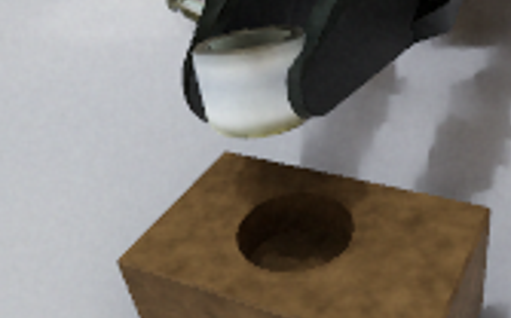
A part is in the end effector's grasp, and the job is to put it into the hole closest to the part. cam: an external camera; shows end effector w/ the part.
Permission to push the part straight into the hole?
No. Tilt the part's top 13° toward the viewer, pivoting on its lower end. Move the part 1.6 mm to the right and 9.7 mm toward the viewer. Then guide it straight in.
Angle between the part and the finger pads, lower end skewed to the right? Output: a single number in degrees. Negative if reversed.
0
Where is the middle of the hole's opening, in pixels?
(295, 229)
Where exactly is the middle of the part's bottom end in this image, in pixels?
(265, 124)
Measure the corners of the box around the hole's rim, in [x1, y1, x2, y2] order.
[236, 192, 354, 272]
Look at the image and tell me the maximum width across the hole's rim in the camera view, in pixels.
119
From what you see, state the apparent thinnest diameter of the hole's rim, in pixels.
78
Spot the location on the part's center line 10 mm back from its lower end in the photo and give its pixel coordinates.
(251, 51)
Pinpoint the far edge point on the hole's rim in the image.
(288, 193)
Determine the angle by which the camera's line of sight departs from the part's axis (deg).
72
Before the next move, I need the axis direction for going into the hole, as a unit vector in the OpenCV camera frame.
[0.10, 0.78, 0.61]
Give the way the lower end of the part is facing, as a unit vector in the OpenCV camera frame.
[0.14, 0.90, 0.42]
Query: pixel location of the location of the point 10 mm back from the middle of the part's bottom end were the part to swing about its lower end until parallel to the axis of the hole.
(253, 57)
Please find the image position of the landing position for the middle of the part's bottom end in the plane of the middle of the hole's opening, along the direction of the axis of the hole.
(276, 188)
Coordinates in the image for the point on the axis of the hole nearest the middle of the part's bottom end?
(284, 162)
